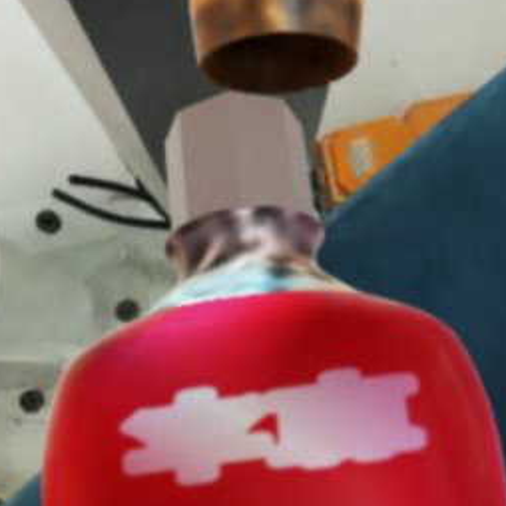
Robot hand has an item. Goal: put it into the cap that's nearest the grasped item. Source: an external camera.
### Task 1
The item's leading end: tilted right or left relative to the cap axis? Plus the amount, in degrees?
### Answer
Left, 4.3°
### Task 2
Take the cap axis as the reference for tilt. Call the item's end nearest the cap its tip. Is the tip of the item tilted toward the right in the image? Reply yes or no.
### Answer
no
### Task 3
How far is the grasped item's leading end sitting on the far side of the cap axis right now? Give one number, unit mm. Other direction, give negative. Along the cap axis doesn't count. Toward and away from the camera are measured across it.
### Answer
5
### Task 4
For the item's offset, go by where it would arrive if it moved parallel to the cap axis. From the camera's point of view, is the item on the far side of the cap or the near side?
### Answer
The far side
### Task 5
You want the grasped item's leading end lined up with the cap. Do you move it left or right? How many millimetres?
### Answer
Right, 8 mm
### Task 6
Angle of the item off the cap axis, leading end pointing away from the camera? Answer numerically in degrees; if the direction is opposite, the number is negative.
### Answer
16.9
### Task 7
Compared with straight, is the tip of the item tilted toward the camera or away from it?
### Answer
The tip is tilted 16.9° away from the camera.
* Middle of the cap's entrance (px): (278, 65)
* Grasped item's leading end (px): (233, 134)
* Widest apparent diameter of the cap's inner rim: 151 px
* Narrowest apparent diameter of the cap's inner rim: 59 px
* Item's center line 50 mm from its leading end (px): (261, 400)
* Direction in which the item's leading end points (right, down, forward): [-0.09, -0.94, 0.33]
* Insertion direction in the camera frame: [-0.03, -1.00, 0.03]
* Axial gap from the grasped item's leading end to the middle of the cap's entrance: 10 mm
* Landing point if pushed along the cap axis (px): (231, 79)
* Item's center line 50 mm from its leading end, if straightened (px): (240, 410)
